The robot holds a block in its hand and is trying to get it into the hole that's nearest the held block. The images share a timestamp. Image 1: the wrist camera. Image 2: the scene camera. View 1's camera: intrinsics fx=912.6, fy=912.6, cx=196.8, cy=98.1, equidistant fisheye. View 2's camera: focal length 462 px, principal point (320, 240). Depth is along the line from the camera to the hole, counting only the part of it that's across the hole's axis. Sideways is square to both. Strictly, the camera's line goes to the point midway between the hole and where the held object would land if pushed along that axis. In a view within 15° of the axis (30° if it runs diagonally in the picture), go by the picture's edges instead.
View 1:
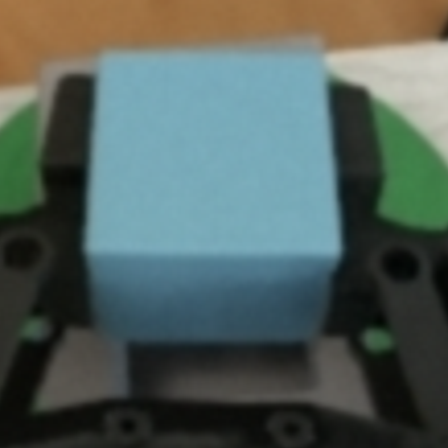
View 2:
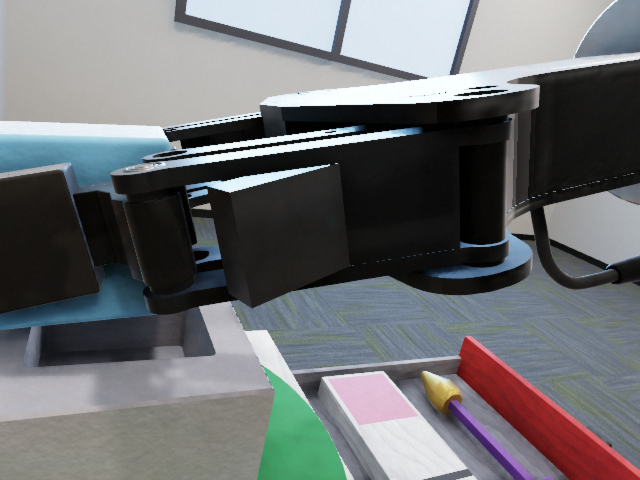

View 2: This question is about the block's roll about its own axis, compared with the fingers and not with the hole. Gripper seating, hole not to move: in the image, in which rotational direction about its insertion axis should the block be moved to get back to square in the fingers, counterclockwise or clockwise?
Clockwise
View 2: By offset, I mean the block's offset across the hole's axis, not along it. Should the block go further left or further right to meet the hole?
right
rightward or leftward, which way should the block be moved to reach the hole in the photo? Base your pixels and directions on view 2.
rightward
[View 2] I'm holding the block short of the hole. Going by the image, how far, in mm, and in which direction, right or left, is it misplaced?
6.4 mm, left
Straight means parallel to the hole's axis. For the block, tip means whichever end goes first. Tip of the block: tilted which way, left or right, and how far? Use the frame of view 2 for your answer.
7.3° to the right
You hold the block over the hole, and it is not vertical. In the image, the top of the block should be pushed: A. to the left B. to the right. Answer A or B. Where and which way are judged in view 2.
B
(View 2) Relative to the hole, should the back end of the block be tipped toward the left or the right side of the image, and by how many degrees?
Toward the right side, 7.3 degrees
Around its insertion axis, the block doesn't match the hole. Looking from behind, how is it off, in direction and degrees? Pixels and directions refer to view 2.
Clockwise by 4.3°
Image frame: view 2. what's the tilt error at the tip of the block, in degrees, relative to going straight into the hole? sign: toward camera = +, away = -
+4.9°
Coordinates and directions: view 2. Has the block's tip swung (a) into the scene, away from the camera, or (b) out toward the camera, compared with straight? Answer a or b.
b
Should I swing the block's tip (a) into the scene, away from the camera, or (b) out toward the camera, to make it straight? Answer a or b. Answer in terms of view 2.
a
